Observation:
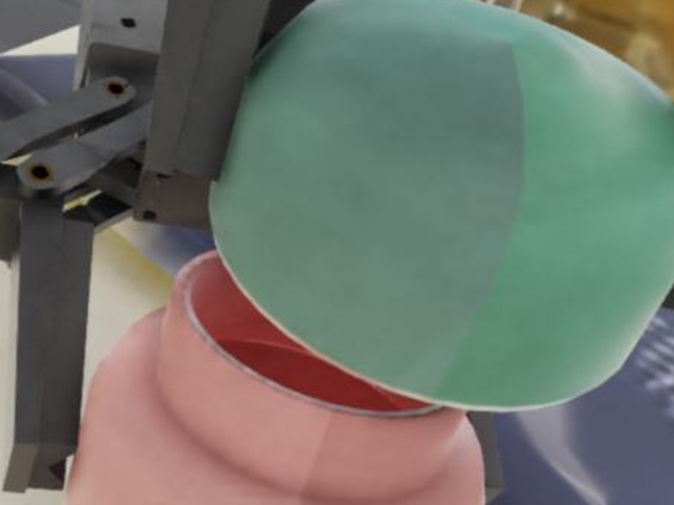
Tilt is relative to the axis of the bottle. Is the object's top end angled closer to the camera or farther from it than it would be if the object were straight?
It's angled closer to the camera.
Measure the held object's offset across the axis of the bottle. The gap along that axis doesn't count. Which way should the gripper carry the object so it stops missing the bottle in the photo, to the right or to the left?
It should carry it to the left.
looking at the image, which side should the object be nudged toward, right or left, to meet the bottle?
left
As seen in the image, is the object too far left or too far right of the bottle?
Too far right
